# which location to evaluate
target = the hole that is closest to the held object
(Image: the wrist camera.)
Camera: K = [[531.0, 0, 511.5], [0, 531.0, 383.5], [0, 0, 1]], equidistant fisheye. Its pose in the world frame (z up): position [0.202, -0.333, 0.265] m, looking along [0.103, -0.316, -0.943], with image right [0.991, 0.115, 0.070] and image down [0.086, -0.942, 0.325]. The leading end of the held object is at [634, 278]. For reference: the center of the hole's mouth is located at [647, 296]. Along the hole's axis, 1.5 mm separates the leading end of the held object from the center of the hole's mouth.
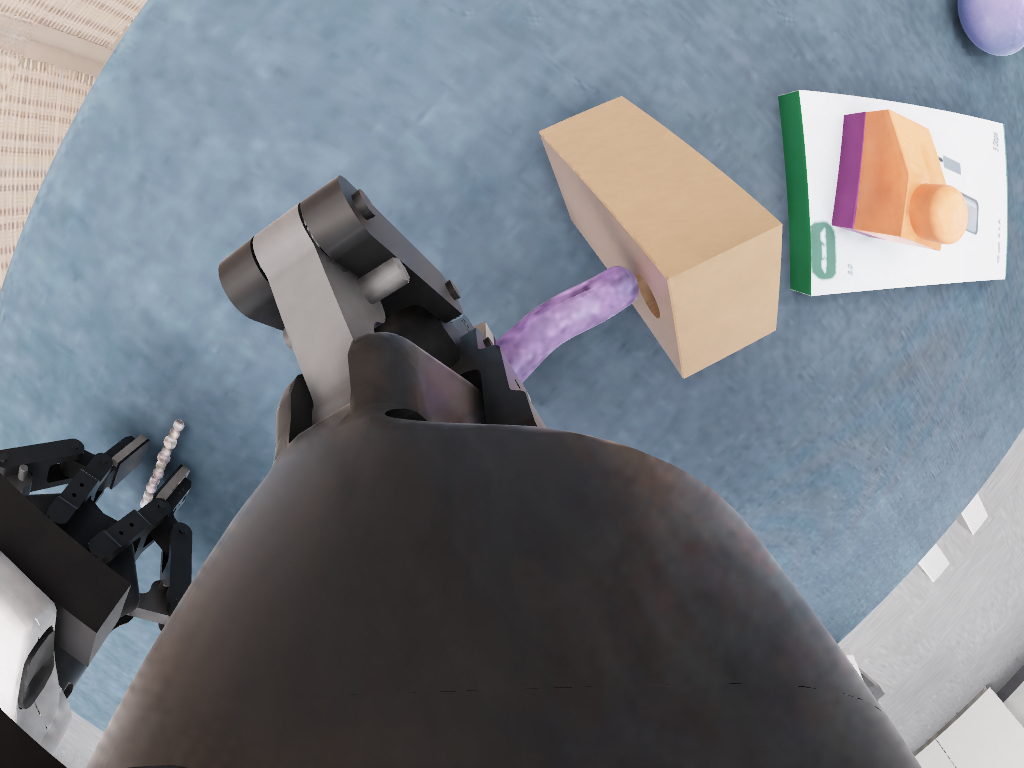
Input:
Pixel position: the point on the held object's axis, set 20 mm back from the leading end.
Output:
[587, 305]

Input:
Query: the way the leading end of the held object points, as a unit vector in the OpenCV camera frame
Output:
[0.86, -0.51, 0.09]

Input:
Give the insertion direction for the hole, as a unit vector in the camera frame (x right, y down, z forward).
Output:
[0.89, -0.44, -0.09]

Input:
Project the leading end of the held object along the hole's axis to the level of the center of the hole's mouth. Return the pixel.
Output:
[638, 277]

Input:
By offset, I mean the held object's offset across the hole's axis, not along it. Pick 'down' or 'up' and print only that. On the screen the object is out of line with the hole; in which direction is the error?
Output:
up

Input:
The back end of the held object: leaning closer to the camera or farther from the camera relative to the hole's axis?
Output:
Closer

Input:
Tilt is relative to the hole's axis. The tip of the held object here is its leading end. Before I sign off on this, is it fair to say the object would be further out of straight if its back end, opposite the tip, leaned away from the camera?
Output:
No

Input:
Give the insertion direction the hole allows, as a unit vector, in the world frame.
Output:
[0.84, 0.55, 0.00]

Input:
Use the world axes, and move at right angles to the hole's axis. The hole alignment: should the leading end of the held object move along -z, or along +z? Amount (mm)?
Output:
2.6 mm +z

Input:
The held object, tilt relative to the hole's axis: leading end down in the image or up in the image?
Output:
Up
